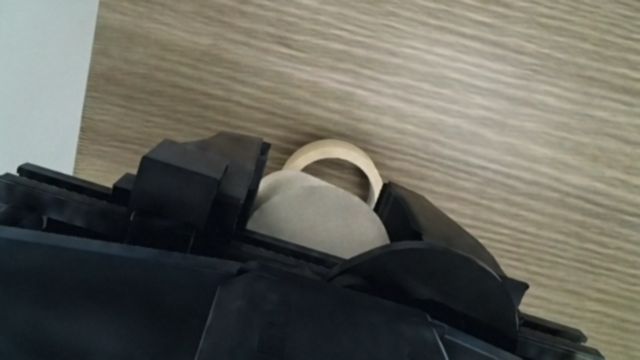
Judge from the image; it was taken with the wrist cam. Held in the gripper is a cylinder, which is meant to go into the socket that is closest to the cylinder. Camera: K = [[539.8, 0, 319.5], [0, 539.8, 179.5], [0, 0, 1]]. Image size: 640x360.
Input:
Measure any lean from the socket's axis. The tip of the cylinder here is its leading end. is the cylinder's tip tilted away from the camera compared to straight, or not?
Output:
yes
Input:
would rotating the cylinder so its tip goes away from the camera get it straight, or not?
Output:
no
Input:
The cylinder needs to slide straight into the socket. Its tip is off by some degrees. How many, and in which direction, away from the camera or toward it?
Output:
13 degrees, away from the camera.
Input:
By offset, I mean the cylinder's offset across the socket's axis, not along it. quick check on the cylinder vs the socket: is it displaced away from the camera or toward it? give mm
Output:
toward the camera, 3 mm
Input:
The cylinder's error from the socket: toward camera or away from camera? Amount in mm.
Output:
Toward camera, 3 mm.
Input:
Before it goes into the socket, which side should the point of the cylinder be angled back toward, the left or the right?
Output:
It should be angled back toward the right.
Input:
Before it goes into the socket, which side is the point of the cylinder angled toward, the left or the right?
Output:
It's angled toward the left.
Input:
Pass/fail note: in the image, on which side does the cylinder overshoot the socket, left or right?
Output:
Left
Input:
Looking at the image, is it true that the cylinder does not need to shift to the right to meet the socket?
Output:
No
